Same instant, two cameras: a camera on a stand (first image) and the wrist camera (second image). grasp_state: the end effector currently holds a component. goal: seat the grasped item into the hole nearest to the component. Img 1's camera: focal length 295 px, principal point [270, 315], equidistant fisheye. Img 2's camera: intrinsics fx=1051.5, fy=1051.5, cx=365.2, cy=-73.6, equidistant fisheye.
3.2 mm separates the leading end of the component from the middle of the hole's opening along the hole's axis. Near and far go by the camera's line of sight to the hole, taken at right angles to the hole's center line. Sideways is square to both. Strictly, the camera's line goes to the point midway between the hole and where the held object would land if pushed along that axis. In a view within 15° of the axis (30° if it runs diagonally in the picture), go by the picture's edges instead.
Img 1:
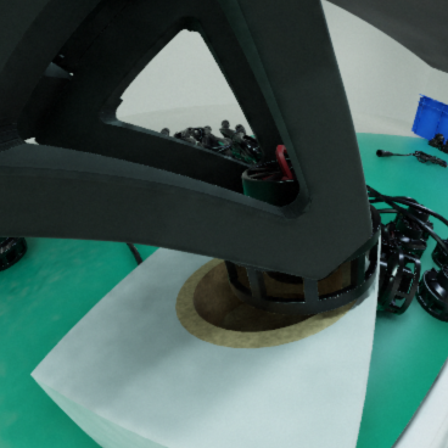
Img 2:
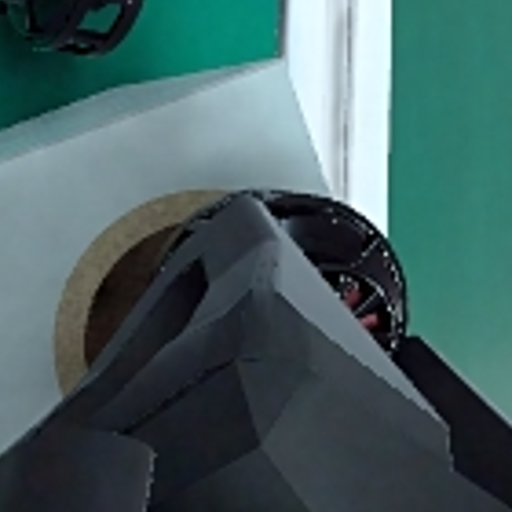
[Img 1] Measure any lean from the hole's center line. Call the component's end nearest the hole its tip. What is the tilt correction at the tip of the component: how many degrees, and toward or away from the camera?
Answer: 3° toward the camera
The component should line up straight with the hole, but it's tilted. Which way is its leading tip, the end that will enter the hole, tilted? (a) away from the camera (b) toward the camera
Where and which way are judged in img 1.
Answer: a
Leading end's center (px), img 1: [302, 265]
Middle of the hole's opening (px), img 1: [266, 280]
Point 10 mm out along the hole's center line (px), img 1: [259, 246]
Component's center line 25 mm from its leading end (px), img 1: [291, 171]
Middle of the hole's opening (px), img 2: [208, 342]
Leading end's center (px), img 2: [259, 305]
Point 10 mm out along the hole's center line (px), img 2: [227, 354]
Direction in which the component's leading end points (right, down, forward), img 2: [-0.47, 0.14, 0.87]
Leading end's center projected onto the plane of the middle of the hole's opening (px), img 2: [253, 302]
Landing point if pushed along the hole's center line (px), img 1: [303, 275]
